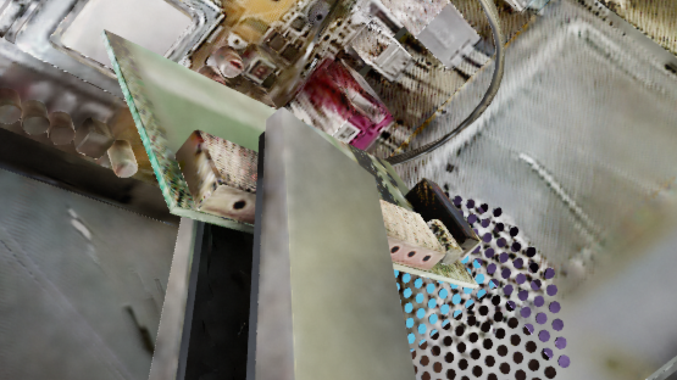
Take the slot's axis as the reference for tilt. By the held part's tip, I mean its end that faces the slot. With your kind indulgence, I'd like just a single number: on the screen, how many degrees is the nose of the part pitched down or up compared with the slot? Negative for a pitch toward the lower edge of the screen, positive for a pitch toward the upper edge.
+3°
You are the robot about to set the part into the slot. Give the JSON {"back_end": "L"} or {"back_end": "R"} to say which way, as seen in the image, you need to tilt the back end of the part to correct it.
{"back_end": "R"}
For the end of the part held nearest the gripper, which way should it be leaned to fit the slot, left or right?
right
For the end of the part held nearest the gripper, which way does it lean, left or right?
left
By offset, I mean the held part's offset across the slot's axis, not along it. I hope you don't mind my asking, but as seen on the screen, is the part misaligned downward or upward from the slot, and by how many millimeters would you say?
Downward, 14.3 mm
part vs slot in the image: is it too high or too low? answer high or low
low
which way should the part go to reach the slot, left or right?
left
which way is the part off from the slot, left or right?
right
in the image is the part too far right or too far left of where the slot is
too far right
